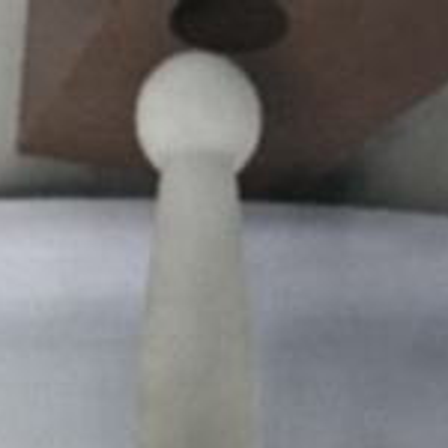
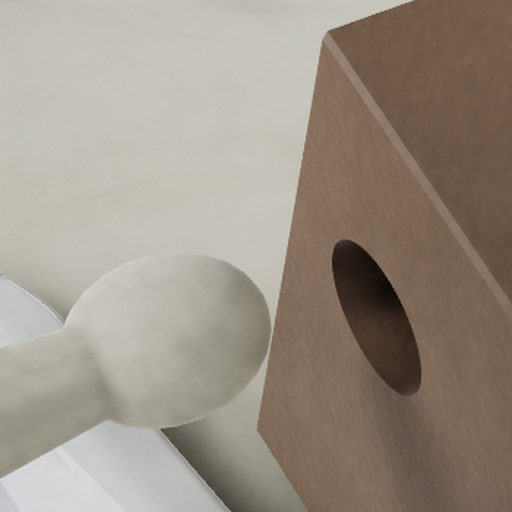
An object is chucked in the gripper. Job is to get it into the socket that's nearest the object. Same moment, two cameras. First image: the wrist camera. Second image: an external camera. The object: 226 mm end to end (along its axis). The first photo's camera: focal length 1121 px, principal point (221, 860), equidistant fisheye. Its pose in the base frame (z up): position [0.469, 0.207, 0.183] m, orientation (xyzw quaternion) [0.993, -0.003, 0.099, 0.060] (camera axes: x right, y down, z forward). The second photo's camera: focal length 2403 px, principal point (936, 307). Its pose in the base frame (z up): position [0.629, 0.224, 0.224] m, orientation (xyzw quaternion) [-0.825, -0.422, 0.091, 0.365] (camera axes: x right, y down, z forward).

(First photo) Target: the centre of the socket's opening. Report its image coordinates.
(229, 23)
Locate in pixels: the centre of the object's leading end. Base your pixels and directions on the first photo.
(198, 58)
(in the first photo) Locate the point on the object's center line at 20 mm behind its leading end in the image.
(198, 189)
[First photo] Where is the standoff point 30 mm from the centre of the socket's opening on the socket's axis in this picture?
(227, 211)
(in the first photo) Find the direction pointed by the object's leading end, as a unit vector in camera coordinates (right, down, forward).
[0.00, -0.99, -0.12]
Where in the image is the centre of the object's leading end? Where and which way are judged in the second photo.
(262, 299)
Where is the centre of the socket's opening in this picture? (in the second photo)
(376, 318)
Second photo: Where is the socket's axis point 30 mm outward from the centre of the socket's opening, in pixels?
(68, 450)
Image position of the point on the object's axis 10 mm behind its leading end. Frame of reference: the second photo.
(160, 342)
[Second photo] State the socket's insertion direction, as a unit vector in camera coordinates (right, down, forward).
[0.76, -0.38, 0.53]
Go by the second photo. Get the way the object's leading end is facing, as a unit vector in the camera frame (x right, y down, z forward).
[0.76, -0.38, 0.53]
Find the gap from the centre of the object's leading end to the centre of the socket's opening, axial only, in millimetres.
9.0 mm
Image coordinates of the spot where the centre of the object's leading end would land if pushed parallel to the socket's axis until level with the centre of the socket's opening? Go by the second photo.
(350, 263)
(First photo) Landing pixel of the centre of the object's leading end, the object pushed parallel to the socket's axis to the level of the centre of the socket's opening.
(199, 5)
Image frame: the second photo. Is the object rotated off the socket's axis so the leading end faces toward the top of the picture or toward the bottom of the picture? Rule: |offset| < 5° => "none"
none
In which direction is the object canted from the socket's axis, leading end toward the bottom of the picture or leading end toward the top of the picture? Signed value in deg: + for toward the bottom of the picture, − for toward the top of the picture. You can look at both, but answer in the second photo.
-0.4
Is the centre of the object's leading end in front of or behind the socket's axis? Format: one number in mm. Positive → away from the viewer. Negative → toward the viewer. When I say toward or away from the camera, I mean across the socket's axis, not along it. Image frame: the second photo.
0.2
